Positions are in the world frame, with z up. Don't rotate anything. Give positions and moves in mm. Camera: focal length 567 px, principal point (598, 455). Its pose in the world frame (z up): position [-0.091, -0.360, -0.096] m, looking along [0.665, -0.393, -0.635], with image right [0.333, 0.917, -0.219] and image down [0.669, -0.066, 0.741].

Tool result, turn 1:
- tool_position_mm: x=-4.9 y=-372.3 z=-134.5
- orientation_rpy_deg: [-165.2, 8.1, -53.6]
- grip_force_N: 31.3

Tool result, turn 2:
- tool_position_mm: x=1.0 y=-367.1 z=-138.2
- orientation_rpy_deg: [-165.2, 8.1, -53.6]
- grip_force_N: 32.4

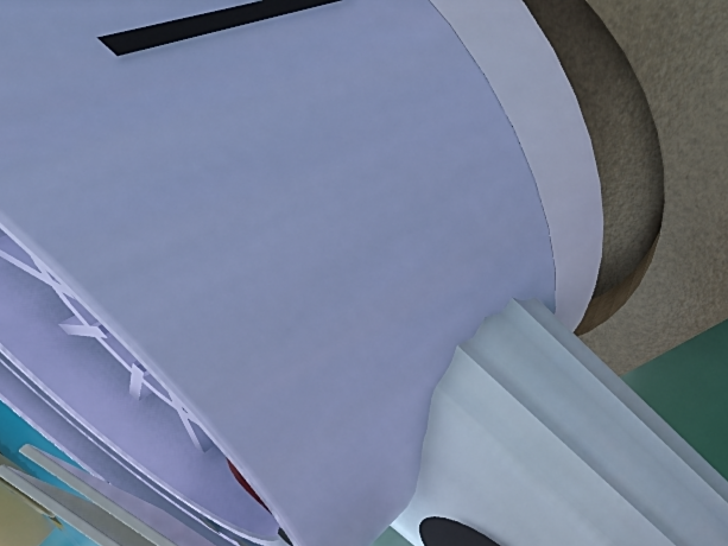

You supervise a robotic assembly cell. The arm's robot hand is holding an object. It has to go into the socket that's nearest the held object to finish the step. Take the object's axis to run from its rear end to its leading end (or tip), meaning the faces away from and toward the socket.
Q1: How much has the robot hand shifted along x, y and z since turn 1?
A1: x=5.9 y=5.2 z=-3.7
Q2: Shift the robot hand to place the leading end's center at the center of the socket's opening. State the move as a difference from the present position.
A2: x=7.1 y=-1.9 z=-13.6
